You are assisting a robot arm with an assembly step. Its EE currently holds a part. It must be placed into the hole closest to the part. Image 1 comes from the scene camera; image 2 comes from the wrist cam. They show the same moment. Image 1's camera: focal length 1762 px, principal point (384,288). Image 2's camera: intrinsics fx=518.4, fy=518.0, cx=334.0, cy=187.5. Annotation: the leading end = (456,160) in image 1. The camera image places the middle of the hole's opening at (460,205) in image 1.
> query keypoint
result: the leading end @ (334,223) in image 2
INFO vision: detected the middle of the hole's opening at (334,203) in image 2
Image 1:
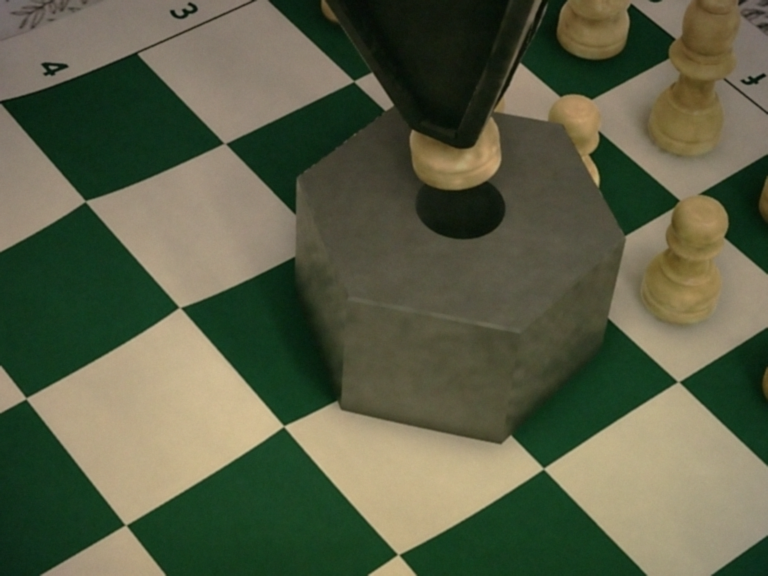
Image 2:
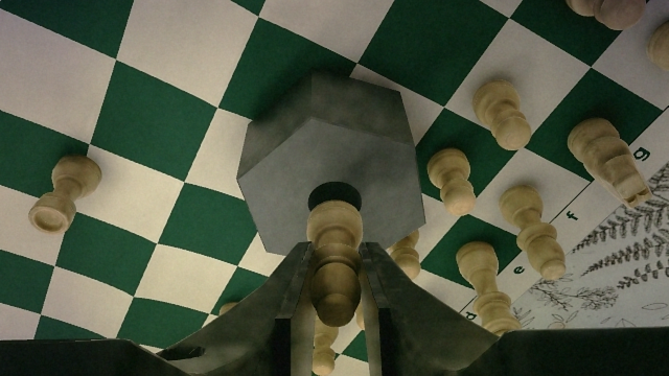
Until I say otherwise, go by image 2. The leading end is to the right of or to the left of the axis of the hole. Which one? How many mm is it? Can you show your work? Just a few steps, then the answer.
Leading end at (334,223), hole at (334,203)
Gap along the axis ≈ 12.1 mm
Pushed straight in, it lands at (333,199)
Its miss has a component of 0.9 px left
Scale that way ≈ 3.03 px/mm
Offset = 0.9 / 3.03 = 0.3 mm
So: 0.3 mm left
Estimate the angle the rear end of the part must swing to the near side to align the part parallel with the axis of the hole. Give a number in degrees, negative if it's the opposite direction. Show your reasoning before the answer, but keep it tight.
Leading end at (334,223)
30 mm back along its center line: (335,283)
If it were straight, that would be at (337,297)
The difference has a component of 13.0 px to the near side
At about 2.61 px/mm, that's 13.0 / 2.61 = 5.0 mm
Its rear end leans asin(5.0 / 30) = 10° that way, so its leading end points to the far side
So: -10
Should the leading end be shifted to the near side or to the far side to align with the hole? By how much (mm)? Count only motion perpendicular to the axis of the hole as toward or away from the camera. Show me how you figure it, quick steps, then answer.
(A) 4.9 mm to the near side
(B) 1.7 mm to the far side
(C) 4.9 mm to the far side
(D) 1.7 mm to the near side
Image 2: leading end at (334,223), hole at (334,203)
Image 1: leading end at (456,160), hole at (460,205)
Let g be the gap along the axis, d the offset away from image 2's camera, and s the offset to the right in image 2
s ≈ -0.3 mm
In image 2 it looks 6.2 mm out along the axis: 0.62 g + 0.78 d = 6.2
In image 1 it looks 8.5 mm out along the axis: 0.69 g - 0.2 d + 0.7 s = 8.5
Solving: g = 12.1 mm, d = -1.7 mm
So: B
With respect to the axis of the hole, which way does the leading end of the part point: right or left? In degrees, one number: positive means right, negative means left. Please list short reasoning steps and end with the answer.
Leading end at (334,223)
30 mm back along its center line: (335,283)
If it were straight, that would be at (337,297)
The difference has a component of 1.2 px left
At about 3.83 px/mm, that's 1.2 / 3.83 = 0.3 mm
Its rear end leans asin(0.3 / 30) = 1° that way, so its leading end points right
So: 1
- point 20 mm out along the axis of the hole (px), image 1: (469,133)
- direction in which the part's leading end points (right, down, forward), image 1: [0.11, 0.68, 0.72]
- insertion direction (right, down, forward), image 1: [-0.05, 0.65, 0.76]
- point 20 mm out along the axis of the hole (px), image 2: (336,244)
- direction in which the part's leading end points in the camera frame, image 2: [-0.01, -0.46, 0.89]
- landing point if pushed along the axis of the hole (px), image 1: (451,204)
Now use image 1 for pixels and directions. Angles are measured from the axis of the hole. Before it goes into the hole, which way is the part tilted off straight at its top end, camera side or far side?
Far side
